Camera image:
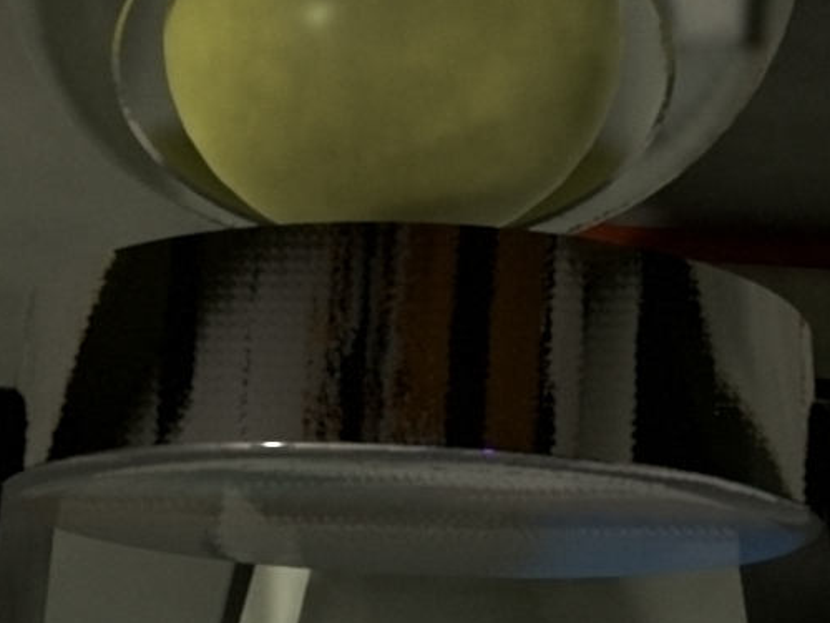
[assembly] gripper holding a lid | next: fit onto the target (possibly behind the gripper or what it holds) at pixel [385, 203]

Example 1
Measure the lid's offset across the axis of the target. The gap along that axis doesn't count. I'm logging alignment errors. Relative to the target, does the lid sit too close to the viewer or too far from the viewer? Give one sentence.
It sits too far from the viewer.
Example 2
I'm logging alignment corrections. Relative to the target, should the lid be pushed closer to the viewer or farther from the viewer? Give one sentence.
It should be pushed closer to the viewer.
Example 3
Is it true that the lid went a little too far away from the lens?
Yes
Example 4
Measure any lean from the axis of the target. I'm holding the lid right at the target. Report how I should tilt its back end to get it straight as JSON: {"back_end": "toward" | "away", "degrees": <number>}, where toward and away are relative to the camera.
{"back_end": "toward", "degrees": 15}
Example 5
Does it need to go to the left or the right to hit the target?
left
